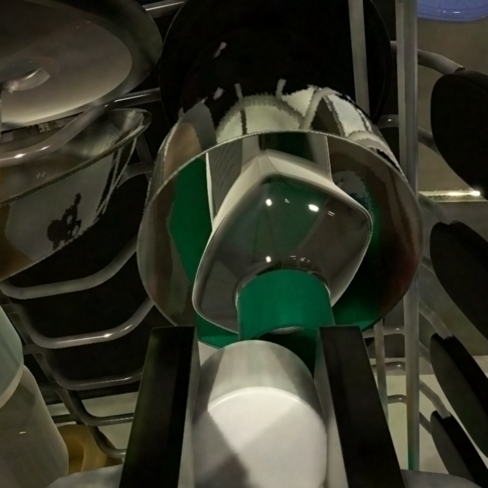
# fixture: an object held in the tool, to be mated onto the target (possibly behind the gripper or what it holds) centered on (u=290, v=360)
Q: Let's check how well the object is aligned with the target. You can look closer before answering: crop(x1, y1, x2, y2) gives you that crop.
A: crop(90, 208, 370, 488)
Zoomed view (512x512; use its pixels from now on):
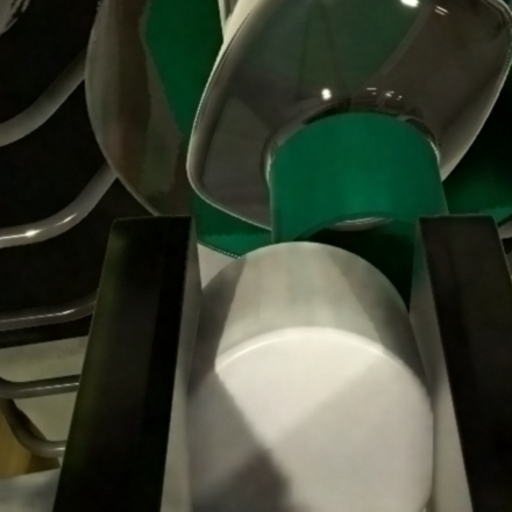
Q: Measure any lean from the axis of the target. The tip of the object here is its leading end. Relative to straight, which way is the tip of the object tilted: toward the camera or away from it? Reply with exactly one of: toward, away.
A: away
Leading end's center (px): (298, 348)
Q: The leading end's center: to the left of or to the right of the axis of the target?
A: Left
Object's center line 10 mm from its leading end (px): (302, 403)
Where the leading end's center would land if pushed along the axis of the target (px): (295, 281)
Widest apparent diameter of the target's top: 188 px
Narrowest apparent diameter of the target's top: 124 px
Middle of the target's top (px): (366, 278)
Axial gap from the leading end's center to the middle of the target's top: 8.7 mm
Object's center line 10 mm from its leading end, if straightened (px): (302, 437)
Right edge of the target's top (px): (461, 271)
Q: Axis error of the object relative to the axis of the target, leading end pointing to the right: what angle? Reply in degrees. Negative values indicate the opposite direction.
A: -2.1
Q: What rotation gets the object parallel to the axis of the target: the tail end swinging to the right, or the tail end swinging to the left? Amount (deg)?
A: 2.1 degrees left
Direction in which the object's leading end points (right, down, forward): [-0.03, -0.23, 0.97]
